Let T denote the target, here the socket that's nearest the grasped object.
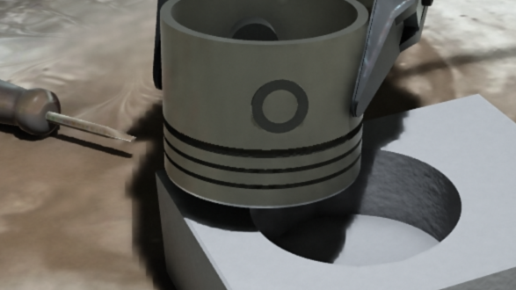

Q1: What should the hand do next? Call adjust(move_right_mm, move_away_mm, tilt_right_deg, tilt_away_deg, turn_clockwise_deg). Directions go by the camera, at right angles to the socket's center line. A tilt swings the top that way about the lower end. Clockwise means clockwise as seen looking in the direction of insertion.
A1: adjust(28.2, -13.5, -3, -6, 0)
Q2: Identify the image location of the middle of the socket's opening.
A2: x=354, y=201
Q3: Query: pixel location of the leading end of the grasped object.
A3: x=262, y=165
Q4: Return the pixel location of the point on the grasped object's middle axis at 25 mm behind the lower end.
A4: x=263, y=90
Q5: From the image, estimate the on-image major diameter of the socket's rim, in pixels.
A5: 212 px
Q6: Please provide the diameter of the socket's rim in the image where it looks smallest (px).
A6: 117 px
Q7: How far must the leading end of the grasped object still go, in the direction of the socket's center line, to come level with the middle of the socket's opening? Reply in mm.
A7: 5.9 mm
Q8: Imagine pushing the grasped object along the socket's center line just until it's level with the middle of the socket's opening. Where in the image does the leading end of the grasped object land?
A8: x=263, y=180
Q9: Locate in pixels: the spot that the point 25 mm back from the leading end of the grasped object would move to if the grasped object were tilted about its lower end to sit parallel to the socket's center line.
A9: x=258, y=94
